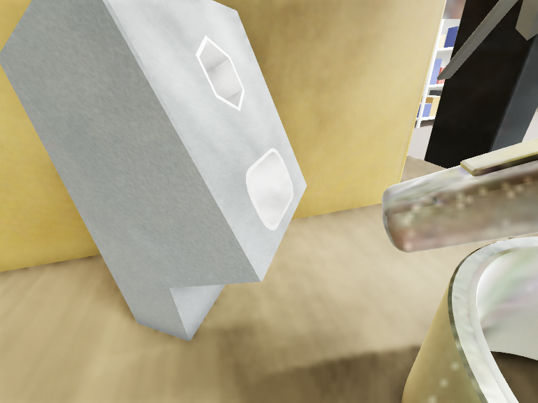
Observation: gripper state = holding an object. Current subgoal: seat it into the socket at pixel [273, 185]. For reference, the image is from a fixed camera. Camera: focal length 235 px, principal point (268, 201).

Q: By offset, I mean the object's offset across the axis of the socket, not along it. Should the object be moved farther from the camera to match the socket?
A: No
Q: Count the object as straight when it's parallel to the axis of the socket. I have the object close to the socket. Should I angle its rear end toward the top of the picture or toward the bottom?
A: Bottom
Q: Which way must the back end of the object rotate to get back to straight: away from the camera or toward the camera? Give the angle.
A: Away from the camera, 3°
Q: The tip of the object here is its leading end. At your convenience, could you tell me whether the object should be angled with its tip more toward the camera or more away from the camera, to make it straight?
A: Toward
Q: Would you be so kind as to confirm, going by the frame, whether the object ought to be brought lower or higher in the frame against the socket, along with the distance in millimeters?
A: Higher, 18.8 mm
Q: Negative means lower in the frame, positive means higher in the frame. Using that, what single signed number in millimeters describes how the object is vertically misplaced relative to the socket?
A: -18.8 mm
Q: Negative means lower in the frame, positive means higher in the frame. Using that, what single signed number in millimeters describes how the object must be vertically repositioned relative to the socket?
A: +18.8 mm
